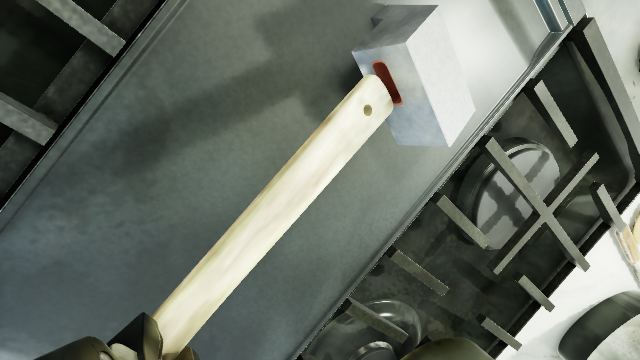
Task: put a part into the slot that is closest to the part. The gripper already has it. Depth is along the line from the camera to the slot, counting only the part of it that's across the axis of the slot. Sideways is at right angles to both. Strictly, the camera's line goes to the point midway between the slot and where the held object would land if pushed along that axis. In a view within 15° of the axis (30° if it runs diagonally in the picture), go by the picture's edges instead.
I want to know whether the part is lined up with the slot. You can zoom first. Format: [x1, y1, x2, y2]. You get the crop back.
[240, 40, 460, 260]
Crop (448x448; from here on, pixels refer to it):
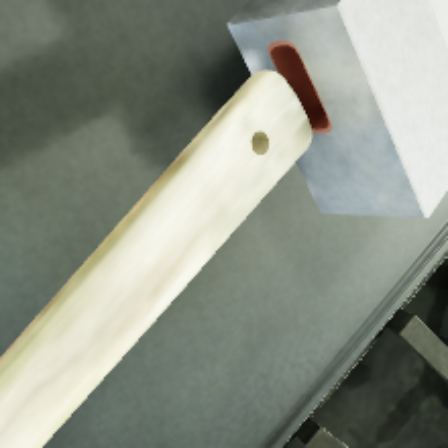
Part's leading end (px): [290, 99]
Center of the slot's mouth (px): [300, 88]
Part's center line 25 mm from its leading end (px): [241, 157]
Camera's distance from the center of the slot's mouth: 23.5 cm
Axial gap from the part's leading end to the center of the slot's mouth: 3.2 mm
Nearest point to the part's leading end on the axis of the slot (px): [294, 95]
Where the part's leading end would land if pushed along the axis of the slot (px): [296, 93]

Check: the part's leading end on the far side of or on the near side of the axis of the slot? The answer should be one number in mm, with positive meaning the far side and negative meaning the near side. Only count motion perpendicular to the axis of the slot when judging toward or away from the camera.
2.3

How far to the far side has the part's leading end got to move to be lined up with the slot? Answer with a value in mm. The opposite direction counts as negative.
-2.3

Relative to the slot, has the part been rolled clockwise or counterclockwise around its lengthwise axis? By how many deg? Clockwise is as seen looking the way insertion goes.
Counterclockwise, 6°

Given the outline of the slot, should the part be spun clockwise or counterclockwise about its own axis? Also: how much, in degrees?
Clockwise, 6°
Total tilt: 0°
